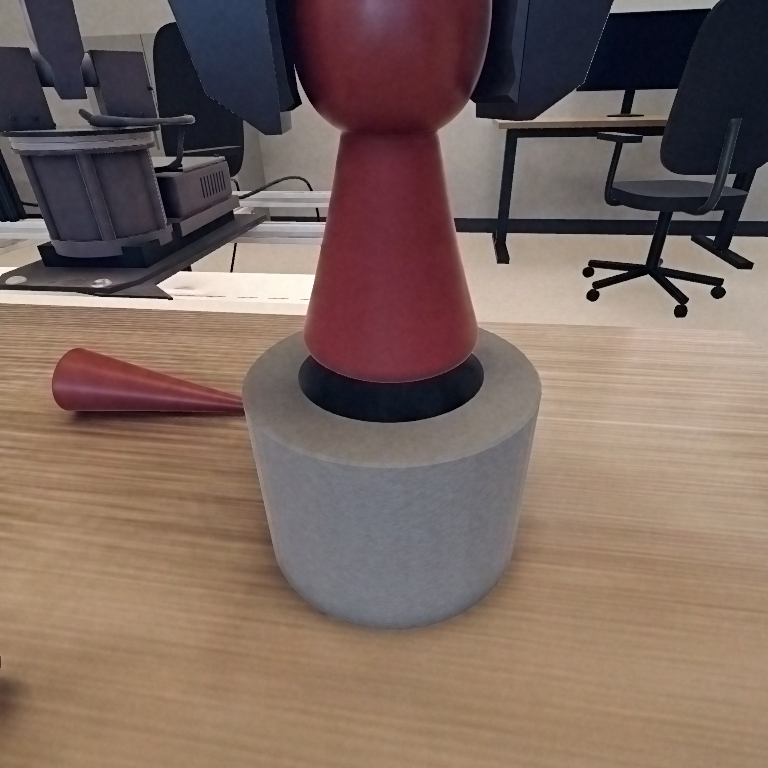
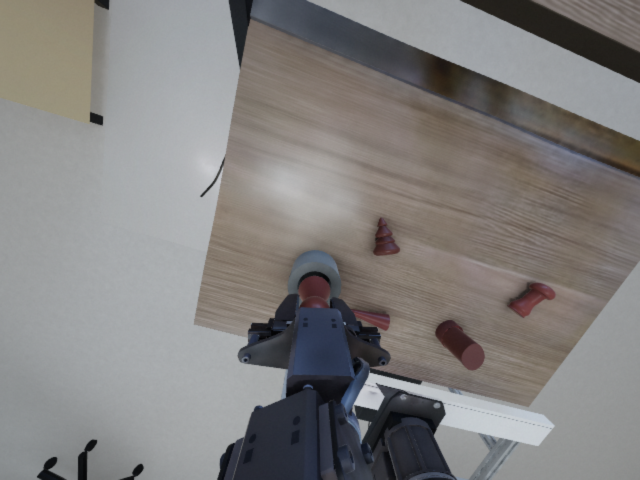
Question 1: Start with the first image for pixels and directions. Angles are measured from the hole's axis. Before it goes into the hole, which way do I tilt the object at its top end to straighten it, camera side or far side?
Far side
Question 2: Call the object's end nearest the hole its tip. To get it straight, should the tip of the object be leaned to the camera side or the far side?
Lean it 4.6° to the camera side.
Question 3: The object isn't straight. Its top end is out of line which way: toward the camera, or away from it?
toward
